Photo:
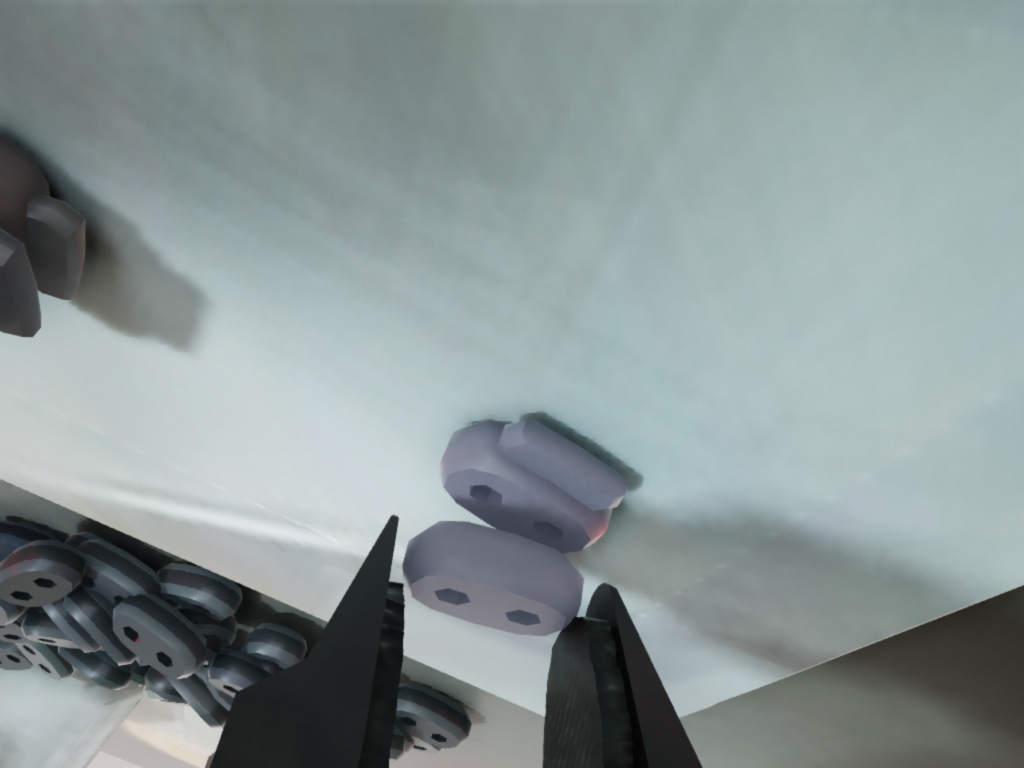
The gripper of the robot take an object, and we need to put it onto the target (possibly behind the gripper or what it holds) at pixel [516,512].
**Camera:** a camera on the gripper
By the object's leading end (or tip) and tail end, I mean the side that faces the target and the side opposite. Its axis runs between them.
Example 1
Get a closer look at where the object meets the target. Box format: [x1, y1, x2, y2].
[370, 370, 700, 700]
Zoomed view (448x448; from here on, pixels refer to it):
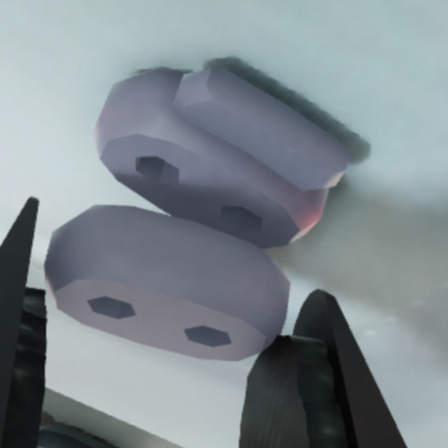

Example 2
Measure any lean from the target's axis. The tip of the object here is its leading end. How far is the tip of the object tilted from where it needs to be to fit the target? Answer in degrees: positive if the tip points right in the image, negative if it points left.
-8°

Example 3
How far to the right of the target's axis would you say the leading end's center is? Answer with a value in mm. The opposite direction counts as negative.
-0.5

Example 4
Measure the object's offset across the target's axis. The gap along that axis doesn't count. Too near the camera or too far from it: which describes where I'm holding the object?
Too far from it.

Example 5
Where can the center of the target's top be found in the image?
(199, 194)

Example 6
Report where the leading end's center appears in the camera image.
(174, 248)

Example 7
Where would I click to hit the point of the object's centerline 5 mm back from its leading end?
(164, 299)

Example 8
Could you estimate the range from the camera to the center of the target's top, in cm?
10.6 cm

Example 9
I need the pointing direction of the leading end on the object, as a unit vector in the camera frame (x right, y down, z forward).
[0.16, -0.79, 0.60]

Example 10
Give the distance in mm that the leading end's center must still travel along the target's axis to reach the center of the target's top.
2.6 mm

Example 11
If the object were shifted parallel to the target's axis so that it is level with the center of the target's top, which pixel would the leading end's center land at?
(182, 223)

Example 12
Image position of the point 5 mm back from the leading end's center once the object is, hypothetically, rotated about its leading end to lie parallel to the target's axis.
(157, 297)
